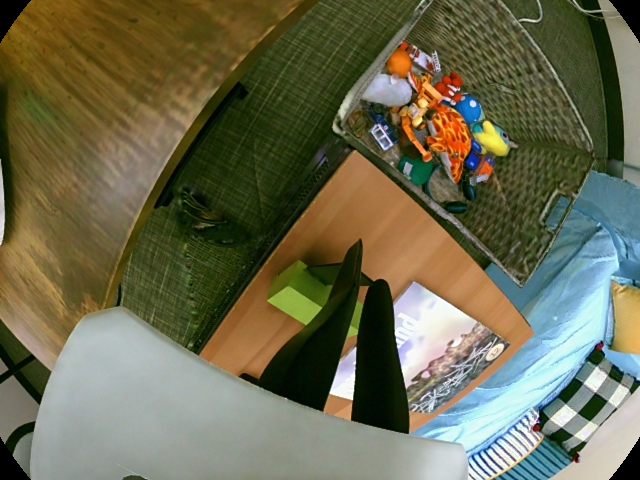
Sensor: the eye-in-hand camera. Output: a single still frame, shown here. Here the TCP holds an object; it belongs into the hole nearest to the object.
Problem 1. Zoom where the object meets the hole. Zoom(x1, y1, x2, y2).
zoom(280, 210, 400, 330)
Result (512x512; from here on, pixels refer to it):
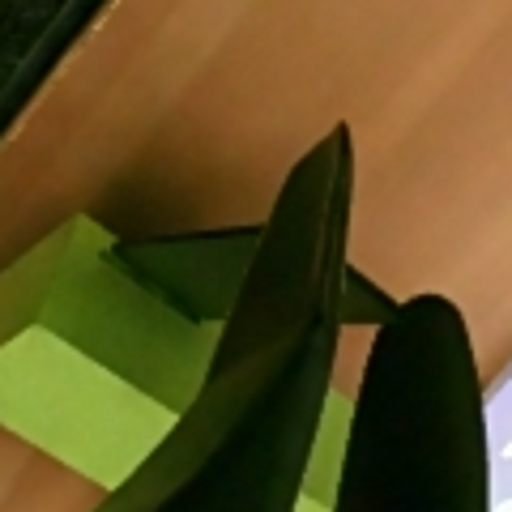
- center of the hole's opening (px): (151, 288)
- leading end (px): (157, 281)
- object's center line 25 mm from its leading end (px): (217, 280)
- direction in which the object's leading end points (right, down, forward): [-0.44, 0.14, 0.89]
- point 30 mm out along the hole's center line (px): (249, 223)
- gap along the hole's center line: 2.0 mm
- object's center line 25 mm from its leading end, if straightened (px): (239, 227)
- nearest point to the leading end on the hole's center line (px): (157, 284)
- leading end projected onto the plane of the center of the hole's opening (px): (151, 285)
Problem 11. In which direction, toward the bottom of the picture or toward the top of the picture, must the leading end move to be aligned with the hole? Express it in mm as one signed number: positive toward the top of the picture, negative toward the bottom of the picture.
-0.4
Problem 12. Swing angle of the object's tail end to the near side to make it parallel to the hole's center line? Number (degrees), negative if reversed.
-24
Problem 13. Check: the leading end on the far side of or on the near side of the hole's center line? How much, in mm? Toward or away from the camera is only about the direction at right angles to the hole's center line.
far side, 0.5 mm
